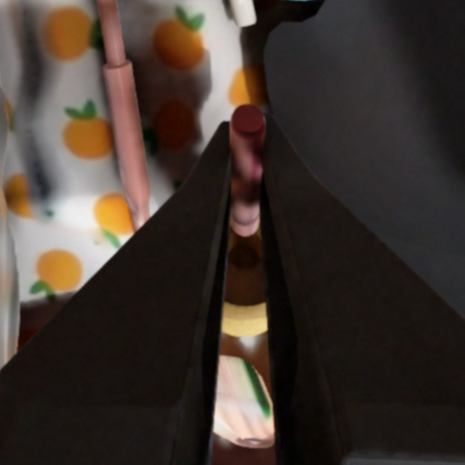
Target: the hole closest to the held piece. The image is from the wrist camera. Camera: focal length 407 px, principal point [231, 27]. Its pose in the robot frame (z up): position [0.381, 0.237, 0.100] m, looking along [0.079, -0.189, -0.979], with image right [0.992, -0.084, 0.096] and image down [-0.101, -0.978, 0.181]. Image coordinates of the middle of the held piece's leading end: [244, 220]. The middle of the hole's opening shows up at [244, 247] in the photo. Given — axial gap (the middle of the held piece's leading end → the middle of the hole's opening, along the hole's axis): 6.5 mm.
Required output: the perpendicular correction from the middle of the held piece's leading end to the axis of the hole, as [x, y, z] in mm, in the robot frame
[-0.5, -2.0, 4.2]
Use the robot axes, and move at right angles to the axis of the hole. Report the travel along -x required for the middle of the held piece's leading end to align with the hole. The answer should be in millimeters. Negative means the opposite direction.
1
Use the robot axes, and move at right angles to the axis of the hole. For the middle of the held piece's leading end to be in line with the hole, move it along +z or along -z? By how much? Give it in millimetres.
4 mm +z
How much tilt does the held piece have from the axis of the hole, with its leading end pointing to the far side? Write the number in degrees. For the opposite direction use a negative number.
1
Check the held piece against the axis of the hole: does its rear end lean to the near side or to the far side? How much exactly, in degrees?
1 deg to the near side
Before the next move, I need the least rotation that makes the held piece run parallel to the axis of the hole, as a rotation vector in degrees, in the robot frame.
[-1, 0, -1]
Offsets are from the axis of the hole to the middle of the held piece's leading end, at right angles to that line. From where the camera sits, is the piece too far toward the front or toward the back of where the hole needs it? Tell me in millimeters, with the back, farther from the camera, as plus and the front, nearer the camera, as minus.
+5 mm
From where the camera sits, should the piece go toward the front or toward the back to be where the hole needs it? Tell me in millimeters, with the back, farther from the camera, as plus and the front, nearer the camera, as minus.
-5 mm
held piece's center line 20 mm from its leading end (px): [246, 181]
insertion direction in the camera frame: [-0.02, 0.81, 0.59]
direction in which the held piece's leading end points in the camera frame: [0.00, 0.79, 0.61]
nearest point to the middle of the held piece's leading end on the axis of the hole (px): [245, 236]
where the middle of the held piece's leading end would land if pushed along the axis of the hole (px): [243, 231]
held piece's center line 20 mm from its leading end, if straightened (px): [246, 179]
